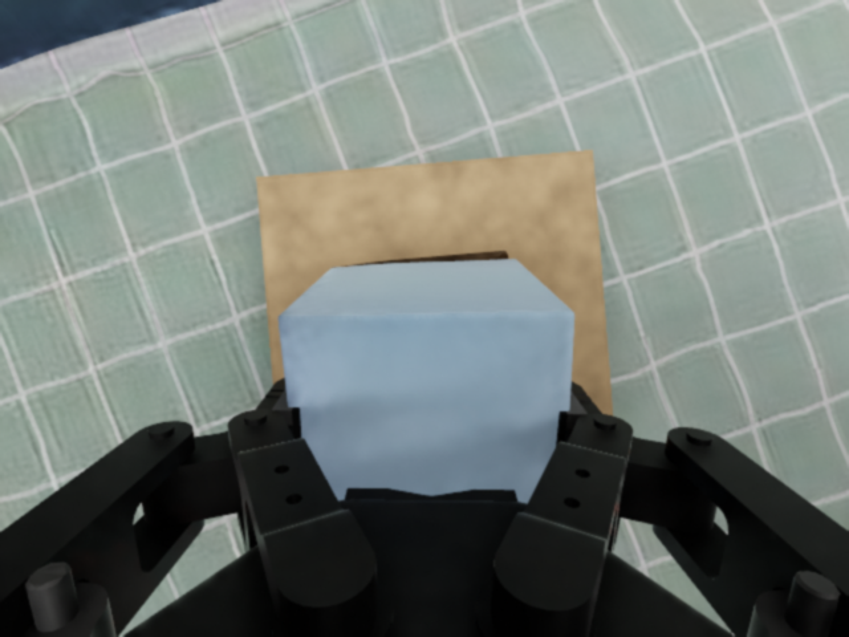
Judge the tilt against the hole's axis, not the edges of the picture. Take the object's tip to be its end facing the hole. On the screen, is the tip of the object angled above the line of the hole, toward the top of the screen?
Yes
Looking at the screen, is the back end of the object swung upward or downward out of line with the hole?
downward
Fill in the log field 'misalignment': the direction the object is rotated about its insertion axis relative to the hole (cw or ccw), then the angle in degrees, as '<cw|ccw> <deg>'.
cw 3
